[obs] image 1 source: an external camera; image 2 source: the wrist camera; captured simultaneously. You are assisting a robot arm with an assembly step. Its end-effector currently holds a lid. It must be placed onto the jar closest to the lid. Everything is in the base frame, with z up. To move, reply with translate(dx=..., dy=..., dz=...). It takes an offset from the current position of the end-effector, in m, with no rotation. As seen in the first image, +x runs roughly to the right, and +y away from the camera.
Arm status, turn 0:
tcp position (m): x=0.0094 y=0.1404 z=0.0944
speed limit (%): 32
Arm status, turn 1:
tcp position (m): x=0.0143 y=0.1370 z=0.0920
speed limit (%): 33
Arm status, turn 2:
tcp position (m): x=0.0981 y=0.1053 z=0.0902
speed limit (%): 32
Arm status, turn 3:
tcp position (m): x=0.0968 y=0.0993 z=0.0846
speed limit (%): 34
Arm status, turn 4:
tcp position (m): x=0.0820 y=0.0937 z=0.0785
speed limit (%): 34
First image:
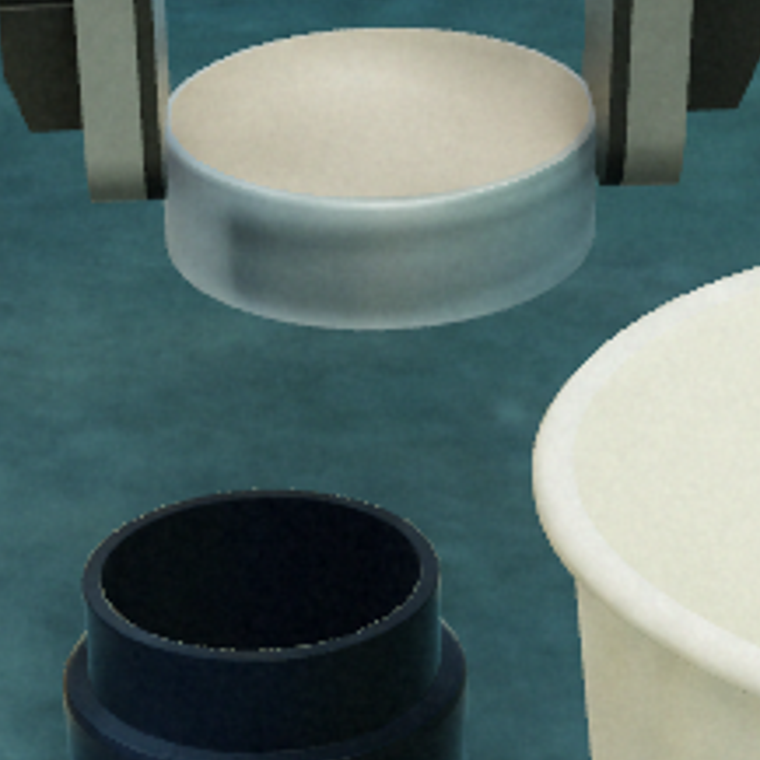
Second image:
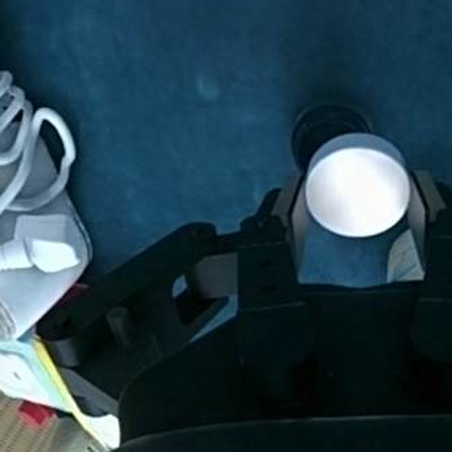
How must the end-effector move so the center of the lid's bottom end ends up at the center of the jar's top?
translate(dx=-0.0127, dy=-0.0013, dz=-0.0337)
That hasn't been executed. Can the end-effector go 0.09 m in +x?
translate(dx=0.0900, dy=0.0000, dz=0.0000)
